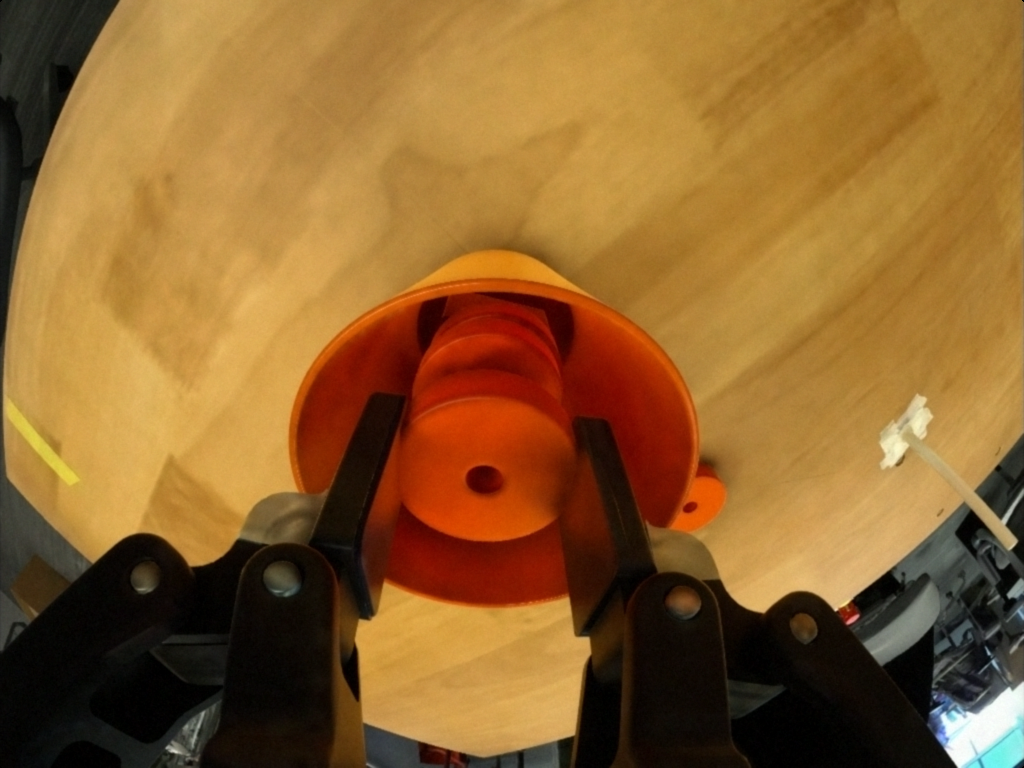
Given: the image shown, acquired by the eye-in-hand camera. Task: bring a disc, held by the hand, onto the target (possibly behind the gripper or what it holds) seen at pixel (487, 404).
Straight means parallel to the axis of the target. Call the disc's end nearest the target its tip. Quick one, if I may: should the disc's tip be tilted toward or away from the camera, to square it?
Away
